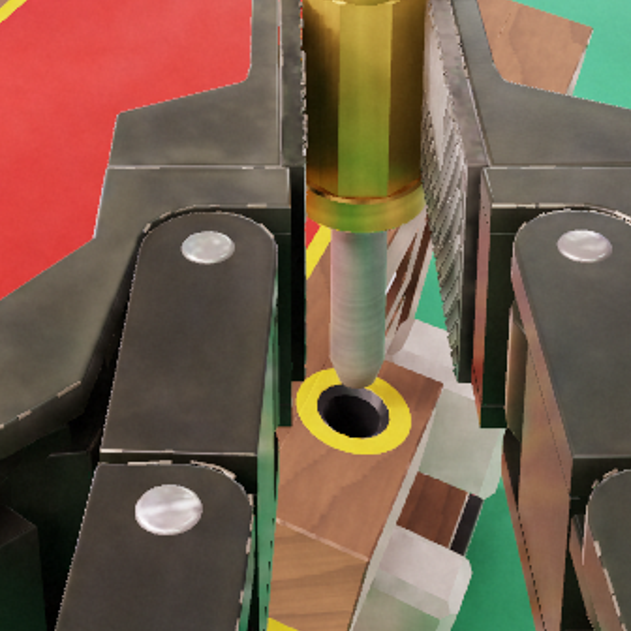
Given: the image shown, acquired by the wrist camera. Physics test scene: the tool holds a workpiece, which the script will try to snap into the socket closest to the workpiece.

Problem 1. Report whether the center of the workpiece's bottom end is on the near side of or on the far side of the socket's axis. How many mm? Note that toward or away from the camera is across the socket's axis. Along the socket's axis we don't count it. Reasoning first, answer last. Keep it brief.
Lower end at [356, 378], socket at [353, 410]
Gap along the axis ≈ 3.0 mm
Pushed straight in, it lands at [351, 398]
Its miss has a component of 10.6 px to the far side
Scale that way ≈ 6.25 px/mm
Offset = 10.6 / 6.25 = 1.7 mm
So: far side, 1.7 mm
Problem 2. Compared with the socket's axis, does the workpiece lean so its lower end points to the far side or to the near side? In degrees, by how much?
near side, 1°
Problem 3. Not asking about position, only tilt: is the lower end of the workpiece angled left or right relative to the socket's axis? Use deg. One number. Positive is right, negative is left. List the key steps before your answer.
Lower end at [356, 378]
30 mm back along its center line: [360, 147]
If it were straight, that would be at [414, 161]
The difference has a component of 56.0 px left
At about 9.76 px/mm, that's 56.0 / 9.76 = 5.7 mm
Its top leans asin(5.7 / 30) = 11° that way, so its lower end points right
So: 11
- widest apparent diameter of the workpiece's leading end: 45 px
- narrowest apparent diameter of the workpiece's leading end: 30 px
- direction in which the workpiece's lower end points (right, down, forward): [0.02, 0.91, 0.41]
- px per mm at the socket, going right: 9.1
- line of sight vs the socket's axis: 47°
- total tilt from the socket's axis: 11°
